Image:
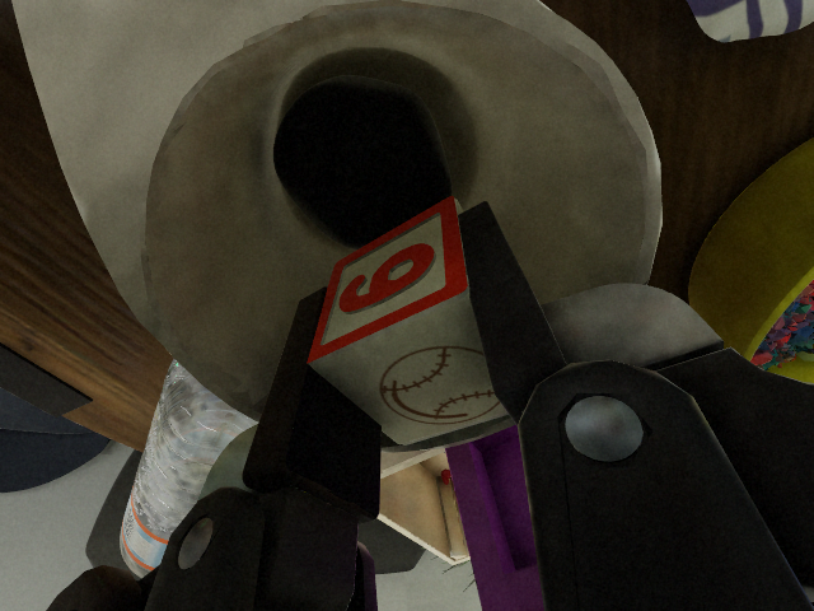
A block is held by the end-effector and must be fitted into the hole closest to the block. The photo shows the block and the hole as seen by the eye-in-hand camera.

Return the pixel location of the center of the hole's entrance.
(542, 472)
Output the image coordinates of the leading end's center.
(459, 367)
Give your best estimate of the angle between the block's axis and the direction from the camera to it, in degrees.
44 degrees
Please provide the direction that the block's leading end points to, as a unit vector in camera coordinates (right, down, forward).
[0.54, 0.64, 0.54]
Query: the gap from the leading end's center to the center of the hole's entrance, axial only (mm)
40 mm
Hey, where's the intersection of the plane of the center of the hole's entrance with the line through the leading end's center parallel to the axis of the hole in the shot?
(522, 445)
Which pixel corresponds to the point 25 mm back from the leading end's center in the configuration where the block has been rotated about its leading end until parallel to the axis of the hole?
(398, 289)
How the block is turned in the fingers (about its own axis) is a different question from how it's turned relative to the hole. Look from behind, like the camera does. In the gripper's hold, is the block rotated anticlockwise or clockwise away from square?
It's rotated clockwise by 2 degrees.
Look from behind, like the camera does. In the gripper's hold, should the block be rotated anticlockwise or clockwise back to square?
It should be rotated anticlockwise by 2 degrees.
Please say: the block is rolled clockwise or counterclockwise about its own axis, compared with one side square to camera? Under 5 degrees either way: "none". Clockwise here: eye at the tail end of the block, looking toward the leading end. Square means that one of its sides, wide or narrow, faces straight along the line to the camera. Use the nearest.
Clockwise
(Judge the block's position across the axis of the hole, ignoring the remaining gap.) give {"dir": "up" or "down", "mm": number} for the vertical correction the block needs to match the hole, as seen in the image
{"dir": "down", "mm": 8}
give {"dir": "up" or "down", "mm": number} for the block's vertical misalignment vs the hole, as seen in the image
{"dir": "up", "mm": 8}
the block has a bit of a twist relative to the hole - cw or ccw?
cw
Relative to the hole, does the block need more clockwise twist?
No.
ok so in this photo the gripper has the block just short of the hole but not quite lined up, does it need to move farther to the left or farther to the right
farther to the right
